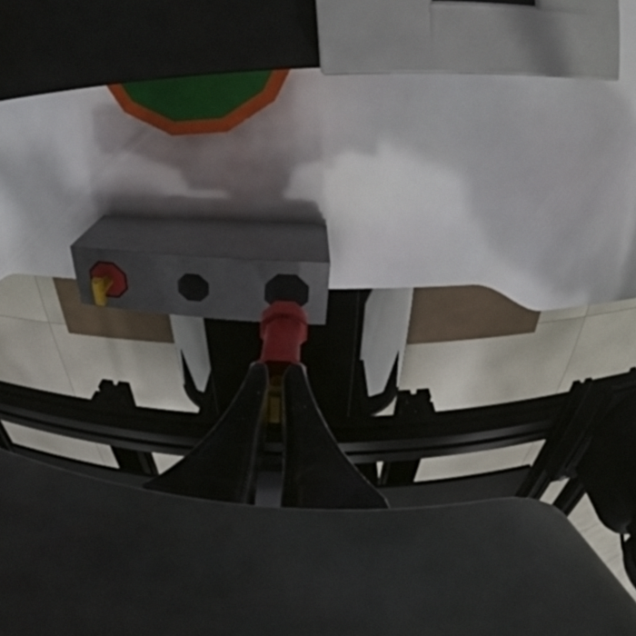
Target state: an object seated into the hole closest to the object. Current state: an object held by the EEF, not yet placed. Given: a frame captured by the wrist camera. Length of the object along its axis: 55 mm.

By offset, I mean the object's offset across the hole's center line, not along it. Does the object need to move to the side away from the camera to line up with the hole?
Yes
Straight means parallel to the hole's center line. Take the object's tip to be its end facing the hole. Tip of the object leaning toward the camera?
No
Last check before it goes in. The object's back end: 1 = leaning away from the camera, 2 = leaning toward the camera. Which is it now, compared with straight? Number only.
2
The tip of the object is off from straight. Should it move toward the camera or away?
toward
